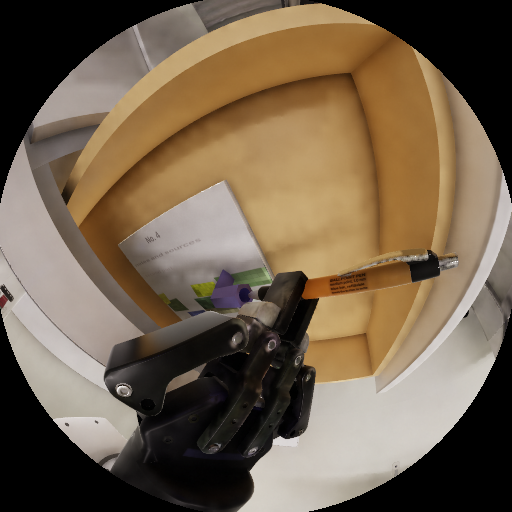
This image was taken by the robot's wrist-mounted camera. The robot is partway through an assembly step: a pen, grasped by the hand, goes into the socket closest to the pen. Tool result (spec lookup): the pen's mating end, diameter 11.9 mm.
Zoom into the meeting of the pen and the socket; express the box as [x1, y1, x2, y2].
[200, 230, 300, 330]
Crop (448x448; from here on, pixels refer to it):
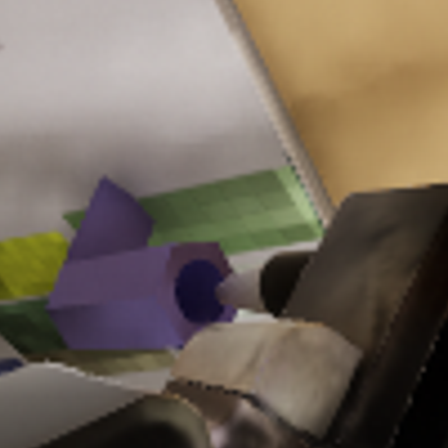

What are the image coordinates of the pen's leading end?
[222, 292]

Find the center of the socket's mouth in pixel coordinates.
[201, 292]

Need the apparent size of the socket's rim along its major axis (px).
67 px

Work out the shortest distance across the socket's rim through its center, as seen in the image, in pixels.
52 px

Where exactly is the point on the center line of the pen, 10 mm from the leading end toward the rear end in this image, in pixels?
[258, 289]

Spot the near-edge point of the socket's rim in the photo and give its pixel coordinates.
[175, 295]

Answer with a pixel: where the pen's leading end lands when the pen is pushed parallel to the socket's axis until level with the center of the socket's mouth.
[190, 296]

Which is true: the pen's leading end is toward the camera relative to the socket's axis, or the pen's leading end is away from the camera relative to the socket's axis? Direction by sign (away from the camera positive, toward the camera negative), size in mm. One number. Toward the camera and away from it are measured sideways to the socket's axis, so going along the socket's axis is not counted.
-3

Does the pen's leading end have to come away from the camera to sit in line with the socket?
yes

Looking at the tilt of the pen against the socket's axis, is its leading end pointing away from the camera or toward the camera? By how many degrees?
away, 4°
